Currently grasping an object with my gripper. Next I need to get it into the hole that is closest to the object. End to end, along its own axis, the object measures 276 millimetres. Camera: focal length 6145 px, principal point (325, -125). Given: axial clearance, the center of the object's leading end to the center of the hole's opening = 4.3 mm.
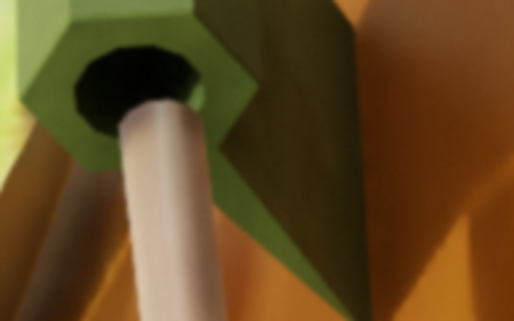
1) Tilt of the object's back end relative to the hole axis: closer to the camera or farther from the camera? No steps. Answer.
Farther

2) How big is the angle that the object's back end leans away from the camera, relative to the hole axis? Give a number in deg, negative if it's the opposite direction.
3

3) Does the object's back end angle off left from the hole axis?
No

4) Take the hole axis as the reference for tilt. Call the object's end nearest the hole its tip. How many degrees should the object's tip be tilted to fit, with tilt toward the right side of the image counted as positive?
3°

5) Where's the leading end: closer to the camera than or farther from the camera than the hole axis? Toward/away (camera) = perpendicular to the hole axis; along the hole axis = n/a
Farther

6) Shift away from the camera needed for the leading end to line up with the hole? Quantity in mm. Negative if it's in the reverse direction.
-0.7

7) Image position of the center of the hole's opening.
(139, 93)

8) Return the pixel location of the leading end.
(160, 126)

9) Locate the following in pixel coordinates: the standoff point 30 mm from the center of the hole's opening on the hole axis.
(143, 294)

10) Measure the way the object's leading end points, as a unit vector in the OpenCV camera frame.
[-0.10, -0.70, 0.71]

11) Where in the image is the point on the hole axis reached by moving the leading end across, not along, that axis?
(139, 121)

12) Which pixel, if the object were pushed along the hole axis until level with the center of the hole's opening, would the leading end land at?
(160, 98)

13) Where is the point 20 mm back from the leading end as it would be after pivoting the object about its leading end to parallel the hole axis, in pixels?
(164, 259)
